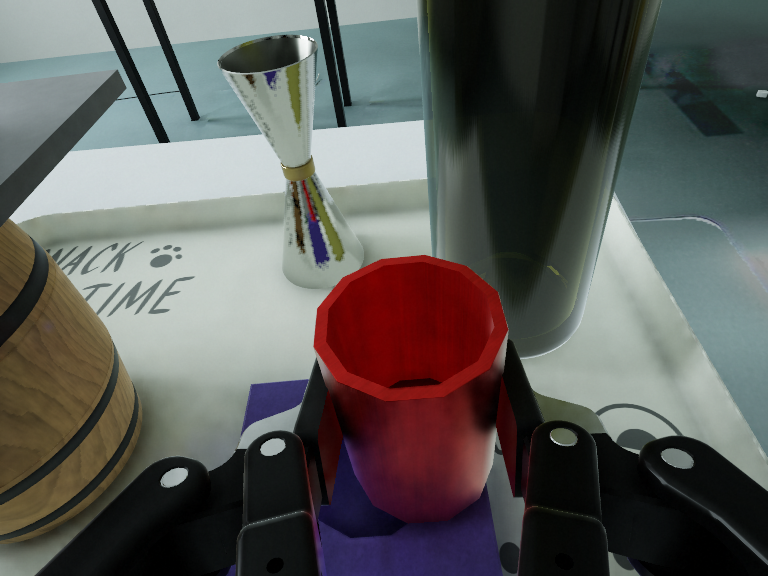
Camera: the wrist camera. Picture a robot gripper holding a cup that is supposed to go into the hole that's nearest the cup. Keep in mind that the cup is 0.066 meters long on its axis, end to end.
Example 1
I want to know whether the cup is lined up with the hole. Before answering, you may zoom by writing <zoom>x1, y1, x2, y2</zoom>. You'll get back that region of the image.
<zoom>220, 106, 690, 576</zoom>
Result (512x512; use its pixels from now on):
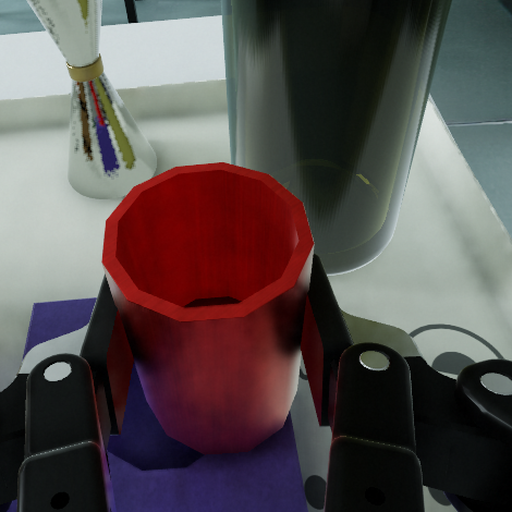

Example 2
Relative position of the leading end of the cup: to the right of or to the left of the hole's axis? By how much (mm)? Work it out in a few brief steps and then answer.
Bottom at [219, 377], hole at [163, 389]
Gap along the axis ≈ 0.6 mm
Pushed straight in, it lands at [219, 378]
Its miss has a component of 57.5 px right
Scale that way ≈ 3.33 px/mm
Offset = 57.5 / 3.33 = 17.3 mm
So: 17.3 mm right

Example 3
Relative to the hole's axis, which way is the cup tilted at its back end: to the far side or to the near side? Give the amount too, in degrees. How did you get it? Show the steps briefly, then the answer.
If it were straight, the cup would be seen about 26° from end-on
It's seen about 27° from end-on
Its back end leans 27 - 26 = 1° to the far side, so its bottom points to the near side
So: 1° to the far side

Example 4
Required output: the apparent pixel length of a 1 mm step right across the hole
3.3

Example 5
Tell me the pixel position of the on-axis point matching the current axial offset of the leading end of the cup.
[163, 388]
